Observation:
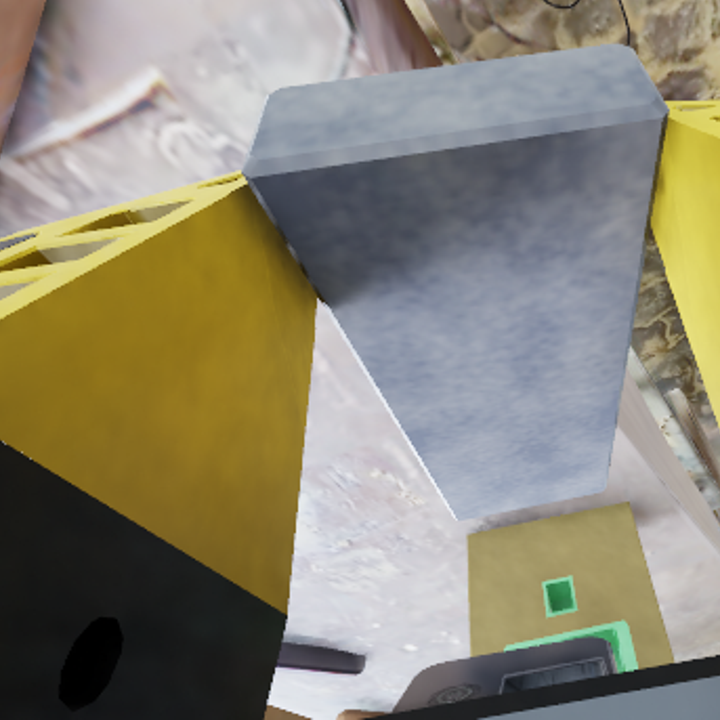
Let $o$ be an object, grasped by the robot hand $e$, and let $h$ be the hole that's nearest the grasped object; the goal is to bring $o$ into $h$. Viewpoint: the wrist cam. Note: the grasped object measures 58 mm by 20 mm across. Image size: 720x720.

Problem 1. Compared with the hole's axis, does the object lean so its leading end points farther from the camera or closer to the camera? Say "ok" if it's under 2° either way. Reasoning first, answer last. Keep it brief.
Leading end at x=527, y=479
50 mm back along its center line: x=518, y=429
If it were straight, that would be at x=508, y=398
The difference has a component of 30.4 px closer to the camera
At about 2.62 px/mm, that's 30.4 / 2.62 = 11.6 mm
Its back end leans asin(11.6 / 50) = 13° that way, so its leading end points farther from the camera
=> farther
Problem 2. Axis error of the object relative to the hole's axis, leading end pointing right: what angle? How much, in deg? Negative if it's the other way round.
-1
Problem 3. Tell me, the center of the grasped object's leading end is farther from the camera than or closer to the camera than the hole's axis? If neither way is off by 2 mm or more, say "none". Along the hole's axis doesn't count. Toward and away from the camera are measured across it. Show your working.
Leading end at x=527, y=479, hole at x=569, y=661
Gap along the axis ≈ 176.1 mm
Pushed straight in, it lands at x=566, y=645
Its miss has a component of 16.1 px farther from the camera
Scale that way ≈ 2.18 px/mm
Offset = 16.1 / 2.18 = 7.4 mm
=> farther
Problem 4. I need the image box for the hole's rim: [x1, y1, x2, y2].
[515, 627, 626, 698]
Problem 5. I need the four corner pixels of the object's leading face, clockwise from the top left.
x=451, y=467, x=594, y=439, x=607, y=492, x=454, y=523
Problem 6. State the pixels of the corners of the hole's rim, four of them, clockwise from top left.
x=515, y=649, x=616, y=627, x=626, y=674, x=519, y=698
